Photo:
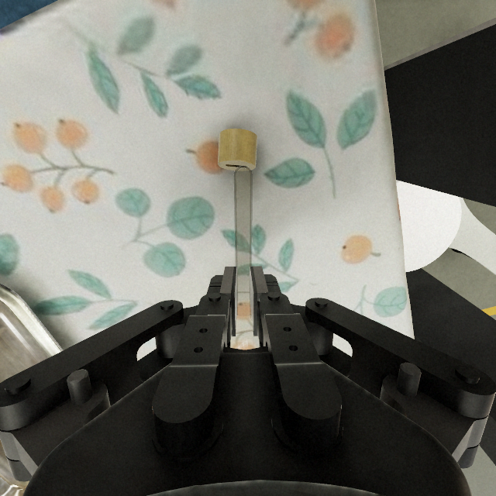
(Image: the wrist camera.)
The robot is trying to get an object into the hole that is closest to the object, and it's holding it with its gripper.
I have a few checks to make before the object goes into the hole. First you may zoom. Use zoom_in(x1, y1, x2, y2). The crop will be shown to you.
zoom_in(190, 150, 290, 250)
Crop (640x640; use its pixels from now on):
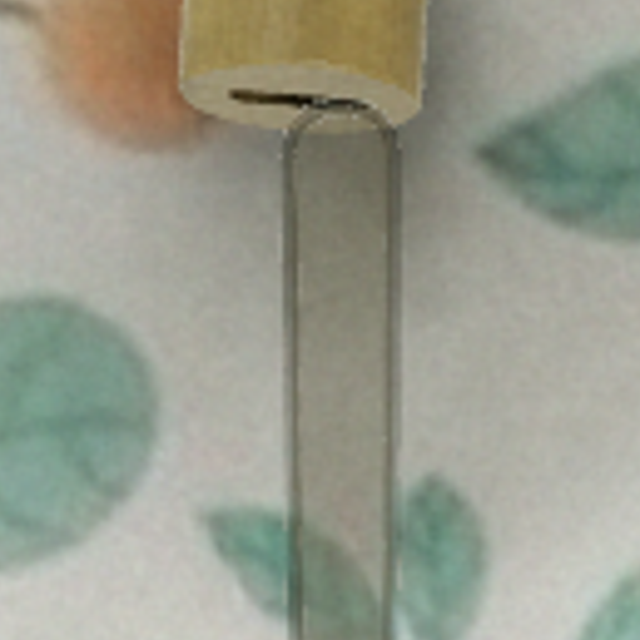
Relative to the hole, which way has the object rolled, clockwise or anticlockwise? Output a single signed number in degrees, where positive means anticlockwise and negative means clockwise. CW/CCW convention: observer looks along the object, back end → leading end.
+7
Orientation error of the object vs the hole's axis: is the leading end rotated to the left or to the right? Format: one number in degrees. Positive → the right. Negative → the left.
-4
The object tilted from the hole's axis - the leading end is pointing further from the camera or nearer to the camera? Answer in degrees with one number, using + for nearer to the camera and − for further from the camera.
-1
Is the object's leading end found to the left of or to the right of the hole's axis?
Right
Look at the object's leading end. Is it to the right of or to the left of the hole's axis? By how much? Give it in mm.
3.7 mm right
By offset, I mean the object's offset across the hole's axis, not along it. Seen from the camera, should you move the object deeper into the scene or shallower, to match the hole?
Deeper
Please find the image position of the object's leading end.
(340, 98)
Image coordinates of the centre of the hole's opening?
(300, 101)
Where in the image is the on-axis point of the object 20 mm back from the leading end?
(342, 320)
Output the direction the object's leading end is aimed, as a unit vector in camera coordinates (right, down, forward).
[-0.01, -1.00, 0.00]
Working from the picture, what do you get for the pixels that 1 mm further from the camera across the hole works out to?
2.9
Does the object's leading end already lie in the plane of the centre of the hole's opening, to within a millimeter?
Yes
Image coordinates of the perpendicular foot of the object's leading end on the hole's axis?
(299, 108)
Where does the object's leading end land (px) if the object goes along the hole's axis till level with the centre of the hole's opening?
(341, 91)
